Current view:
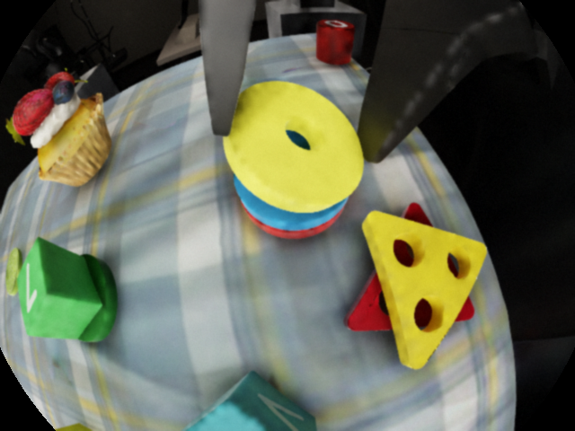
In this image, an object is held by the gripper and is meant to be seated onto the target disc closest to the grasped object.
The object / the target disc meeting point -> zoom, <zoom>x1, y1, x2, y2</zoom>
<zoom>170, 60, 410, 300</zoom>
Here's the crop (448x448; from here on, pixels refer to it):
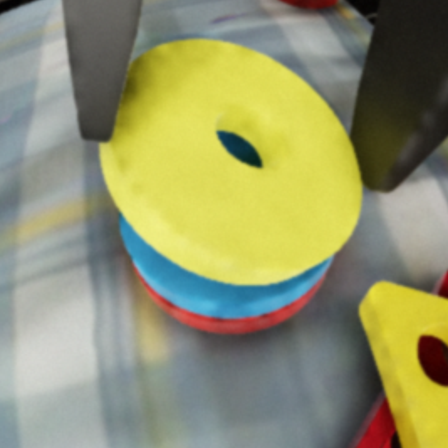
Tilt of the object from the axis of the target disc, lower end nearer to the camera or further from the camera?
further
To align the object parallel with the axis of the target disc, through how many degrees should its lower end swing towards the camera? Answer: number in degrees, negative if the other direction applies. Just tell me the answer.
7.5
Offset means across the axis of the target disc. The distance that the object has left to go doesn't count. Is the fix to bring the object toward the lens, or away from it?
Away from the lens, 1 mm.
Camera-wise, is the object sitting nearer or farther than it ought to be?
nearer
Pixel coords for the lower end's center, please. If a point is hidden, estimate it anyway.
[230, 160]
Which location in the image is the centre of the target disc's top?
[231, 196]
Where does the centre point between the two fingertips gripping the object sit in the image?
[254, 155]
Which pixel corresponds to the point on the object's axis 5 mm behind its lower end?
[244, 144]
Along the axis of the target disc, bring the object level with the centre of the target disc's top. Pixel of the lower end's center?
[232, 198]
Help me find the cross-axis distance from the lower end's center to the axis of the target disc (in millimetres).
1 mm
